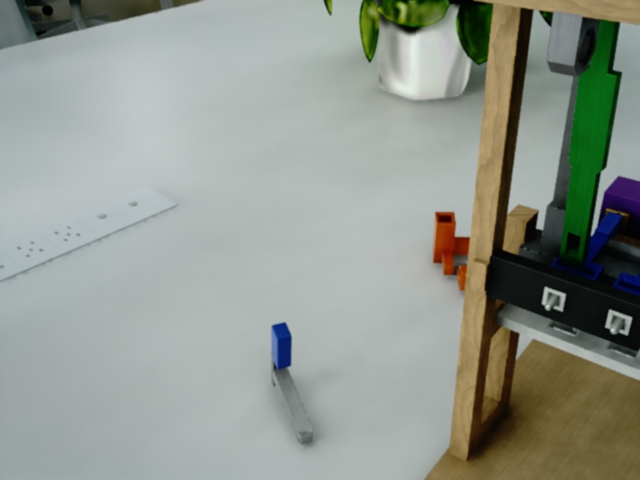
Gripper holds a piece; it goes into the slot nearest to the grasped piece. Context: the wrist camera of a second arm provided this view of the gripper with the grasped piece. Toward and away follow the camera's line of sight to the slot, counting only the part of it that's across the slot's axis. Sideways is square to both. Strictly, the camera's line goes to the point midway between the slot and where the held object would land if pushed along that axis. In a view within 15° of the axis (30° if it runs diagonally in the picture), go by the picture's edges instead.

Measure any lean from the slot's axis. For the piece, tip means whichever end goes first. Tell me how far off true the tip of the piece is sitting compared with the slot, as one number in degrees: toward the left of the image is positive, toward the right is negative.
-2°
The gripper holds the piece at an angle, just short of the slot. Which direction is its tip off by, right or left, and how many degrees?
Right, 2 degrees
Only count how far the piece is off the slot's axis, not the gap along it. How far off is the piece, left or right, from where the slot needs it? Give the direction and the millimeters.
2.3 mm left
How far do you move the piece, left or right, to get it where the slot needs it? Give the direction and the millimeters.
2.3 mm right
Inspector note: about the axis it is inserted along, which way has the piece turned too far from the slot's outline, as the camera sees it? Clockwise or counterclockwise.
clockwise
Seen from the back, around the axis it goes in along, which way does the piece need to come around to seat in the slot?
Counterclockwise
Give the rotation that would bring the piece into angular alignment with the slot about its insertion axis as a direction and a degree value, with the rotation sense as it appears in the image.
anticlockwise 7 deg
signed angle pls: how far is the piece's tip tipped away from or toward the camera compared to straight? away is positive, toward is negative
+5°
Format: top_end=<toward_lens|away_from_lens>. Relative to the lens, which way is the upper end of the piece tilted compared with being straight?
top_end=toward_lens
